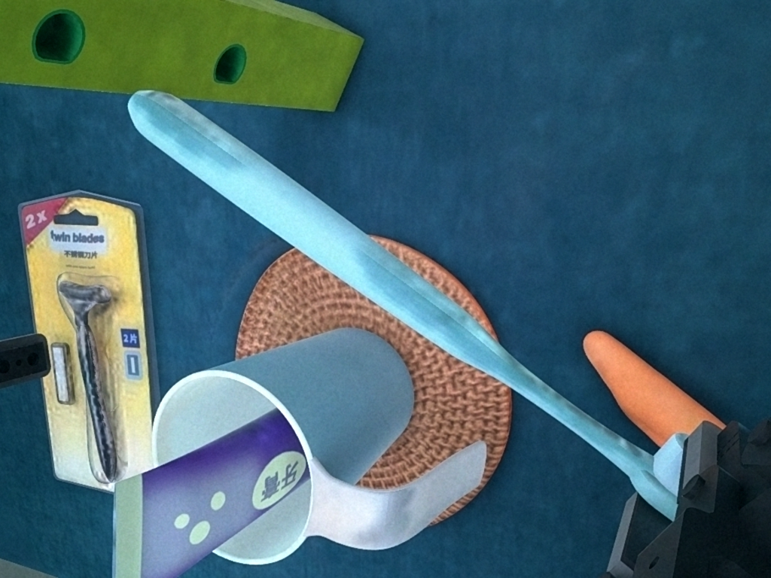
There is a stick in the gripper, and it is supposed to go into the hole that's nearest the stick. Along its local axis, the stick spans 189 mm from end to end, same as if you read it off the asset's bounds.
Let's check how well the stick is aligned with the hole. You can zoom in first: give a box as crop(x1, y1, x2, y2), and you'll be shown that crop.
crop(40, 0, 380, 340)
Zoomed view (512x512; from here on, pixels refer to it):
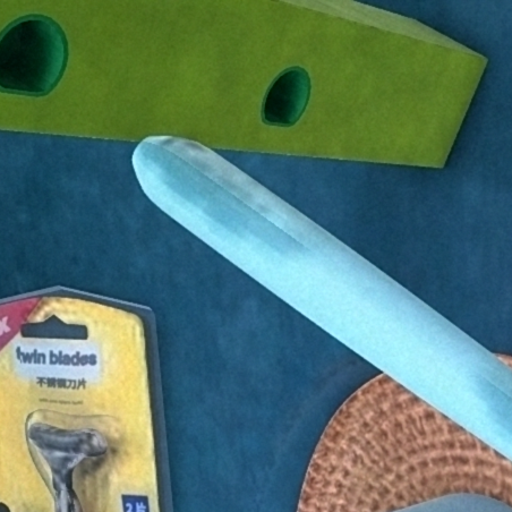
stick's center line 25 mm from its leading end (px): (251, 228)
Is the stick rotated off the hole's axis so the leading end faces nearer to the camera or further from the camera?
nearer
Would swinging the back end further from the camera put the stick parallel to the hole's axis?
no
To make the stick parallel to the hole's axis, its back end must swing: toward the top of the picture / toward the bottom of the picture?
up
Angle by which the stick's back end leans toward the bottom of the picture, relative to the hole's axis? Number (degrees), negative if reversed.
3
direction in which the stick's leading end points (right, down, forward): [-0.80, -0.58, 0.13]
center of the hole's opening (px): (29, 60)
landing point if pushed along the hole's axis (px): (36, 81)
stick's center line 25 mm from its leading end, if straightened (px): (245, 215)
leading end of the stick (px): (145, 151)
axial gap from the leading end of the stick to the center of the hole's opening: 30 mm
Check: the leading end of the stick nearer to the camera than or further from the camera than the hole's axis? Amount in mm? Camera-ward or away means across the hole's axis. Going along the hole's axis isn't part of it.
further, 4 mm
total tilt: 10 deg
